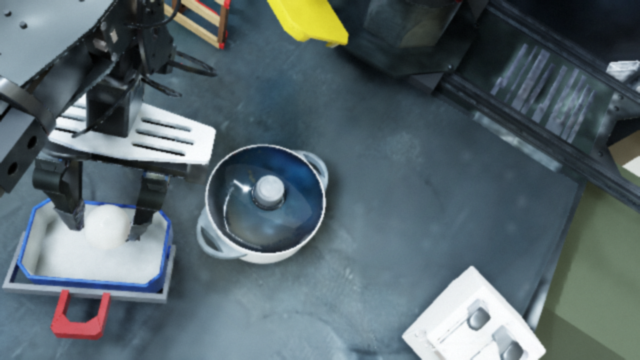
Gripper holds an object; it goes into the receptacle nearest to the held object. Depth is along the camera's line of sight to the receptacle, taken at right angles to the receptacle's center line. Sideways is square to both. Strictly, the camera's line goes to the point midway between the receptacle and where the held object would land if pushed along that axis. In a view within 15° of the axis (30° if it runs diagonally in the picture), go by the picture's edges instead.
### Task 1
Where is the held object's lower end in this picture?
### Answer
(107, 232)
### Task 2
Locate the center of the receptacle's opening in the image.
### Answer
(97, 241)
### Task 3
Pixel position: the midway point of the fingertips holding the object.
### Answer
(106, 232)
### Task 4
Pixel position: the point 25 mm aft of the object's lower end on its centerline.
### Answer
(107, 215)
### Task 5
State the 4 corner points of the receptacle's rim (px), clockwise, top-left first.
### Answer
(38, 198), (169, 211), (157, 285), (16, 274)
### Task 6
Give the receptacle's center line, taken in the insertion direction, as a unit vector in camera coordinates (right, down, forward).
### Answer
[-0.20, 0.41, 0.89]
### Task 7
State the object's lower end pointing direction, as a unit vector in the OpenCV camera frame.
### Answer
[-0.28, 0.65, 0.70]
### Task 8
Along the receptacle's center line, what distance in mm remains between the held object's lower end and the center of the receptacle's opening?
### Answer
Hard to tell at this size: roughly 0 to 50 mm. A closer look would settle it.
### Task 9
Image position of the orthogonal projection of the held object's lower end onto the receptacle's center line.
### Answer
(94, 236)
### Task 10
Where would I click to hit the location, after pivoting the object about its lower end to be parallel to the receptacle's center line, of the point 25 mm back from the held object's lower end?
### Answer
(102, 222)
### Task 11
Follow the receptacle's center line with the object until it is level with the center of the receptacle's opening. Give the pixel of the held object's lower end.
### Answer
(110, 236)
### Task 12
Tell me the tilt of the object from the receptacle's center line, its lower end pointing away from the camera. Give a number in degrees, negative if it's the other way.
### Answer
-12
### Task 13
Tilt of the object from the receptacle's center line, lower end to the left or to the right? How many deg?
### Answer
Left, 14°
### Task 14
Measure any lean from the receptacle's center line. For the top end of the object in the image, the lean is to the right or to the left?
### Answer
right
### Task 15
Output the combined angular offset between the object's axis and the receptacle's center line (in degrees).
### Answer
18°
